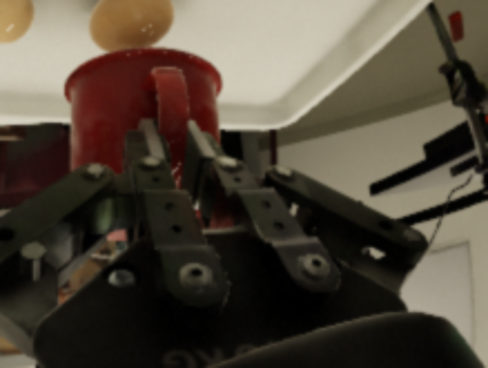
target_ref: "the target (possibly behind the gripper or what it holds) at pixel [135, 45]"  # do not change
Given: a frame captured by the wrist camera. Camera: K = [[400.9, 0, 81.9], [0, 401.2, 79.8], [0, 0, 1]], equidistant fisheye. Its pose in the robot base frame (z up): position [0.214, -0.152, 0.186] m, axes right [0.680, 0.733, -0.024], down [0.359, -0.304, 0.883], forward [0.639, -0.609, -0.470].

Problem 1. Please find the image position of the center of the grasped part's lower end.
(142, 87)

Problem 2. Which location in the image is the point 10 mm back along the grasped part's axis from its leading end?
(143, 103)

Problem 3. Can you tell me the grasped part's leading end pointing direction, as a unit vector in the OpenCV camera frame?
[0.02, -0.88, 0.48]

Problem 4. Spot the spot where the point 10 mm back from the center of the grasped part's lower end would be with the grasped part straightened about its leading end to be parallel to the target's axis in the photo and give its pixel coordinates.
(143, 103)

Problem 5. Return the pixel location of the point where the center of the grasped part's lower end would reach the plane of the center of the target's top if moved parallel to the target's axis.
(140, 43)

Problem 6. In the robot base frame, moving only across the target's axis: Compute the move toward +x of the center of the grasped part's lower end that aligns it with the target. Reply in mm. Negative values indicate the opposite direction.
0

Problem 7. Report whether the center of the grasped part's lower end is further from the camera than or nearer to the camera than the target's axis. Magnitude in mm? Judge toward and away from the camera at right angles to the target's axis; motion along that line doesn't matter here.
Can't tell exactly from this view: probably between 10 mm nearer and 1 mm further. A closer look or another angle would help.

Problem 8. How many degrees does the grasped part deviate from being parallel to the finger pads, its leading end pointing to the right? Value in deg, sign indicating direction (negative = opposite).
-2

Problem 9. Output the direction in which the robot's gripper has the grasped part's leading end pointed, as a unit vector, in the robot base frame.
[0.01, -0.01, -1.00]

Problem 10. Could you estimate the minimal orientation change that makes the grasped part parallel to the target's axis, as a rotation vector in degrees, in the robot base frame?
[0, 0, 0]

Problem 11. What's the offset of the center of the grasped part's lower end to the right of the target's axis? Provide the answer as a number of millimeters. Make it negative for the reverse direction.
+3

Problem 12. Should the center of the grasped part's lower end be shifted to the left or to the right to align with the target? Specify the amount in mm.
Left, 3 mm

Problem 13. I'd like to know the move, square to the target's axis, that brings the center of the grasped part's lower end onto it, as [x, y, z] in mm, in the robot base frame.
[-0.3, -3.5, 0.0]

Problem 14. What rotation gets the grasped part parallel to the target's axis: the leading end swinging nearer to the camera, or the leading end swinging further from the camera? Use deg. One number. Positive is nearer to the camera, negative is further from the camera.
+1
